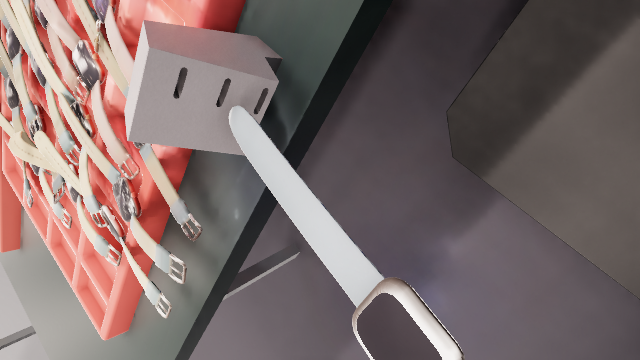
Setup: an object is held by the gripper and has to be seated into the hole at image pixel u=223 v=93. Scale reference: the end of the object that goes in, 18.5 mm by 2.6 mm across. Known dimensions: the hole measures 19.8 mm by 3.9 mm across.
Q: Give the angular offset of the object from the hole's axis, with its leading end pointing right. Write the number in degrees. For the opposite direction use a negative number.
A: -10.2

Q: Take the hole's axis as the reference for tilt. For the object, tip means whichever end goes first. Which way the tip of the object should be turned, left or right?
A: It should be turned to the right.

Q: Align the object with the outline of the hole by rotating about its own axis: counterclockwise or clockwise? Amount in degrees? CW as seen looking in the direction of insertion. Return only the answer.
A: 0.9 deg counterclockwise

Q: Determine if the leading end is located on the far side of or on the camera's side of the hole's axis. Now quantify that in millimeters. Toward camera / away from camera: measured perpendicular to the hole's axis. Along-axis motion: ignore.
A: 8.9 mm to the far side

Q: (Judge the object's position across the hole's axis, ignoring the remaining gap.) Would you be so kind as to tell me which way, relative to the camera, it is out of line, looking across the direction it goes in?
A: Away from the camera

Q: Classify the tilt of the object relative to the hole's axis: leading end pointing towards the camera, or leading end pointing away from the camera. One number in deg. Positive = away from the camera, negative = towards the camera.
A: -4.8

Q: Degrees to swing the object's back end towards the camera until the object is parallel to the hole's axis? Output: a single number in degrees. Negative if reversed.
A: 4.8

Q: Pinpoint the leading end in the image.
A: (231, 111)

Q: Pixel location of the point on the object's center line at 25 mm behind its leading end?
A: (250, 137)

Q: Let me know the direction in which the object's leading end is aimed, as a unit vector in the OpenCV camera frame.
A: [-0.55, -0.67, 0.51]

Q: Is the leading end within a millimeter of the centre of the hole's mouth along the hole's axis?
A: No

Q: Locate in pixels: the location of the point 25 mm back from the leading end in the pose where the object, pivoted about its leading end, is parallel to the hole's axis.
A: (242, 137)

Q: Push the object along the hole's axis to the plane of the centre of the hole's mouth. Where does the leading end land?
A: (228, 104)
